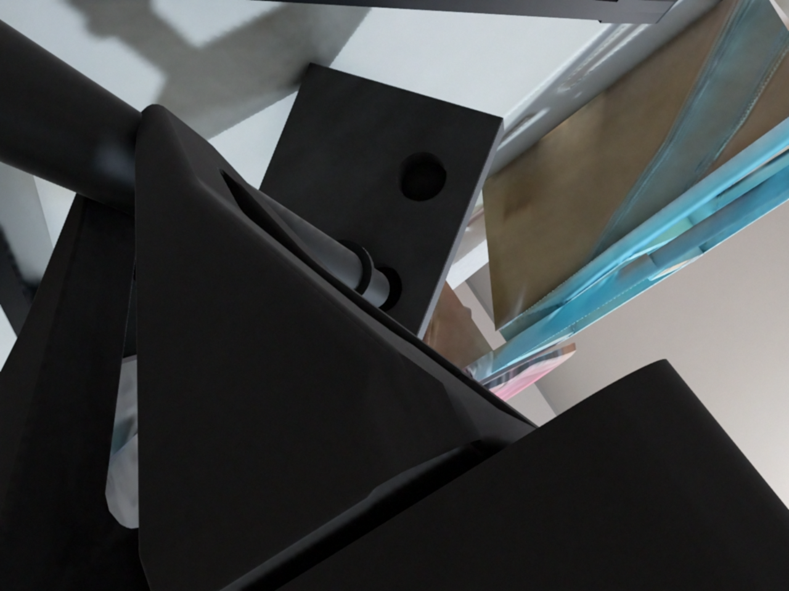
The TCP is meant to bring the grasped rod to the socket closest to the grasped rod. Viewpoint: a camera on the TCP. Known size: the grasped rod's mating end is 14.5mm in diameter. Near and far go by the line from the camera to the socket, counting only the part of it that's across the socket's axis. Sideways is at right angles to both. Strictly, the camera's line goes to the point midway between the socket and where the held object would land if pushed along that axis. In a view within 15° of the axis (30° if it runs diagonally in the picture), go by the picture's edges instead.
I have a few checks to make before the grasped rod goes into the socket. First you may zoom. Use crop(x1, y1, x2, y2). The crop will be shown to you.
crop(310, 230, 440, 360)
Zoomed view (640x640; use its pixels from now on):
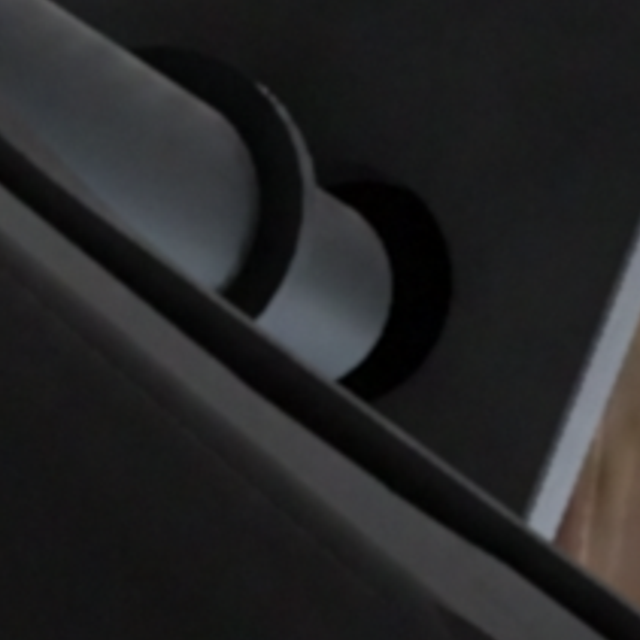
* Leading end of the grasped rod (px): (297, 292)
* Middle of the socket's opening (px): (328, 284)
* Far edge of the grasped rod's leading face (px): (215, 251)
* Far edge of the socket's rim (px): (220, 231)
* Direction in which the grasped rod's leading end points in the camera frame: [0.29, 0.16, 0.94]
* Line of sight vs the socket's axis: 16°
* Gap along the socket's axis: 5.8 mm
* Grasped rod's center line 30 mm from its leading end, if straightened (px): (175, 234)
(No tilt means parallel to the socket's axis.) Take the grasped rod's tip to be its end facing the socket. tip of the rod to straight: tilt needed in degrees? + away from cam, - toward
+6°
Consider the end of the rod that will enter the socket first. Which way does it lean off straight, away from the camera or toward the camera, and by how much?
Toward the camera, 6°
